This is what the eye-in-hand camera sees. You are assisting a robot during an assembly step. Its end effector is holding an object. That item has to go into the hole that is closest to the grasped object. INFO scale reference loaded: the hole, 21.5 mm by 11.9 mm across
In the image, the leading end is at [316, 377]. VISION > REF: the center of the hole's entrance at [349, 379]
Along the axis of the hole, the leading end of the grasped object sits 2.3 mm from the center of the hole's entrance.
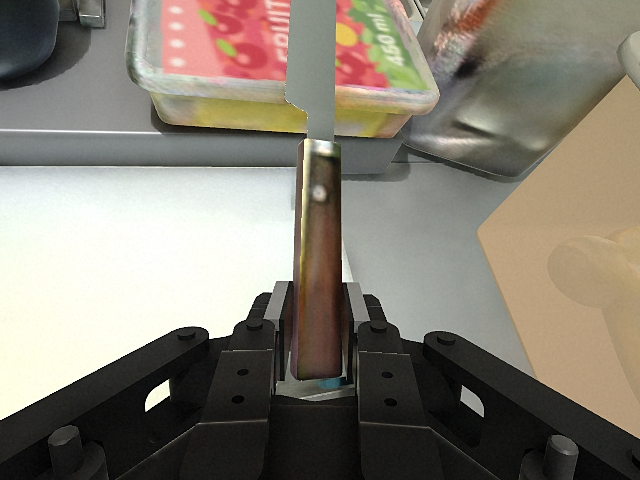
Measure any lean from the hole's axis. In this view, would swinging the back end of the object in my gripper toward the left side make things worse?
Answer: No
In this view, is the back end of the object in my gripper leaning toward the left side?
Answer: No
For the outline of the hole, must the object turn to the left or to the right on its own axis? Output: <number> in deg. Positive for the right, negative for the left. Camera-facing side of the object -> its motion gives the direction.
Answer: -2
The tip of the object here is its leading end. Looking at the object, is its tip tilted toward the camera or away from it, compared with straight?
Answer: away
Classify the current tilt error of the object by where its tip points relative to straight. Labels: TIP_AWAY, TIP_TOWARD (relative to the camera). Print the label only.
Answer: TIP_AWAY
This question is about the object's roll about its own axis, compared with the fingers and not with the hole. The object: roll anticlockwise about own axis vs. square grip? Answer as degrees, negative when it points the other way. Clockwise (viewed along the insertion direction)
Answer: 20
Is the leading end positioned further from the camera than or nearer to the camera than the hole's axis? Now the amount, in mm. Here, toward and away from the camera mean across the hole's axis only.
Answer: 0 mm
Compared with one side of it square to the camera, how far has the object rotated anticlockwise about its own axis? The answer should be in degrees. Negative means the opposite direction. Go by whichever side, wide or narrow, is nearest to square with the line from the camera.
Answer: 19
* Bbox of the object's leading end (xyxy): [289, 371, 343, 382]
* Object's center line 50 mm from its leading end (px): [318, 254]
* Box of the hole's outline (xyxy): [319, 372, 379, 388]
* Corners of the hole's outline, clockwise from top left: [319, 381], [367, 372], [379, 378], [329, 388]
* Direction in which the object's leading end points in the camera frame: [-0.01, 1.00, -0.07]
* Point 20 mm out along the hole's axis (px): [344, 330]
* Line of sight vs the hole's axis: 75 deg
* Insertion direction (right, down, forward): [0.10, 0.99, -0.10]
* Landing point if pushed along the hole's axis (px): [316, 382]
